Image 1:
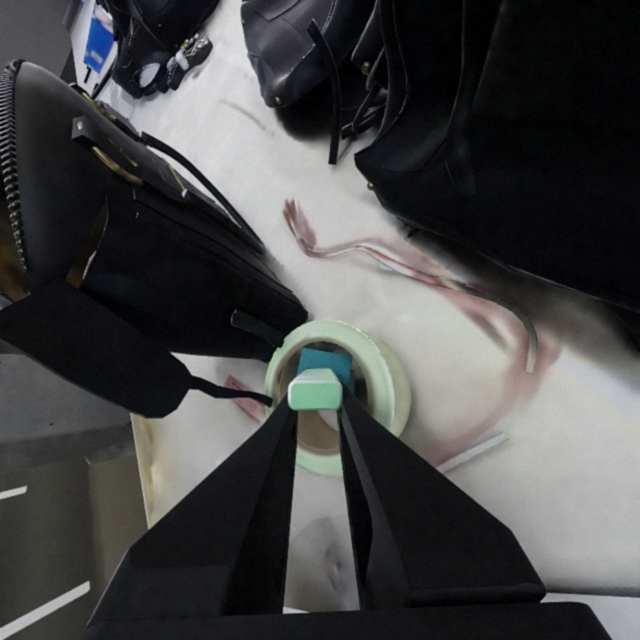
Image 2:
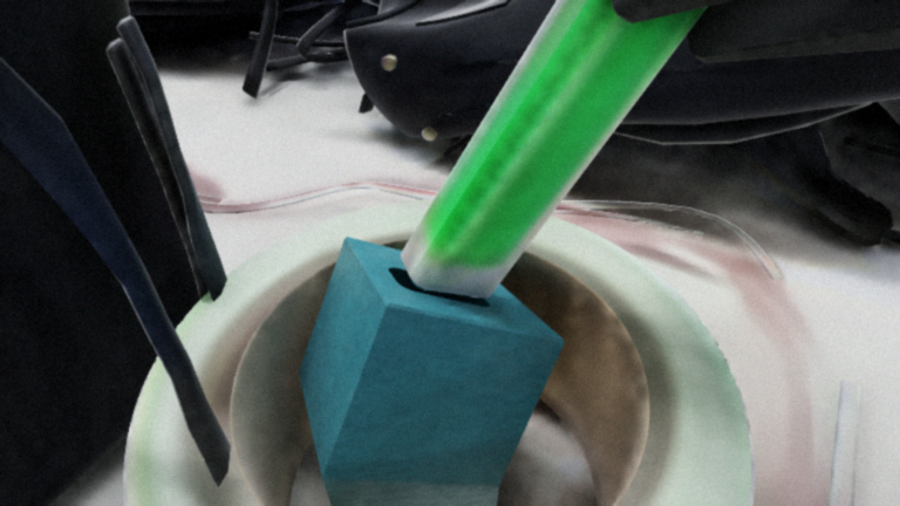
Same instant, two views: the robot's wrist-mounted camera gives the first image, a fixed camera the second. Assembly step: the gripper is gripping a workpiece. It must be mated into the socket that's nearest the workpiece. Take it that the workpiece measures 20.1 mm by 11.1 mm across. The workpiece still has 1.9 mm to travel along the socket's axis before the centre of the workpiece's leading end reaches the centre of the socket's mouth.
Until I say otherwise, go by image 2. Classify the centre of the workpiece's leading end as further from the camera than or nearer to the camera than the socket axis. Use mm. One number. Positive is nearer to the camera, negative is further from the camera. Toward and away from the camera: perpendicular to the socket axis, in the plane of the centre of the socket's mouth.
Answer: -1

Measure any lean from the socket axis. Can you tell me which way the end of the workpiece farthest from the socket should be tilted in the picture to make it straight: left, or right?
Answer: Left

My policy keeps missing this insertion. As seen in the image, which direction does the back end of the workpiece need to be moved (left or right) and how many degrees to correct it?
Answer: Left, 11 degrees

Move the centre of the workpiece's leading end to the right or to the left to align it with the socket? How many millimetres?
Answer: 0 mm

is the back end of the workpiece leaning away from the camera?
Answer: no

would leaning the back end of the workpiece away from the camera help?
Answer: yes

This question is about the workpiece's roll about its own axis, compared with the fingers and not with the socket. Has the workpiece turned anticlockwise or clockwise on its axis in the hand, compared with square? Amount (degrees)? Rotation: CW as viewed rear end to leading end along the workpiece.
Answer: 1° clockwise

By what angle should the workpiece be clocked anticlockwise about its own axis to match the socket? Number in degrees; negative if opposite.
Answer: -11

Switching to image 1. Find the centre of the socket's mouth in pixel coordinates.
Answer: [317, 377]

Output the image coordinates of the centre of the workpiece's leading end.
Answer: [318, 376]

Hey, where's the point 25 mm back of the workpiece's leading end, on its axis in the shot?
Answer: [318, 379]

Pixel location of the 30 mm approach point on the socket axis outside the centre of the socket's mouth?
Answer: [317, 365]

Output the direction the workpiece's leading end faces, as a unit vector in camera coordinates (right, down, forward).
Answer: [0.01, 0.15, 0.99]

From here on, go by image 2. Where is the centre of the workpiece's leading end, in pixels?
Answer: [444, 278]

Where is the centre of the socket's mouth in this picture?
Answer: [439, 287]

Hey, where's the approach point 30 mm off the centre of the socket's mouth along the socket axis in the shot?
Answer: [495, 145]

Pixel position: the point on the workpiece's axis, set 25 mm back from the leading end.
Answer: [512, 178]

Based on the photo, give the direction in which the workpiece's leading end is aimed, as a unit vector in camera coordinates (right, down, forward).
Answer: [-0.50, 0.74, 0.45]

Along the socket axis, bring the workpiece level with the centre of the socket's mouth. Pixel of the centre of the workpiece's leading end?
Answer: [441, 286]

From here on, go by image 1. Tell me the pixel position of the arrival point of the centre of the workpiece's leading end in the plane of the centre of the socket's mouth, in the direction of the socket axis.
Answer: [318, 377]
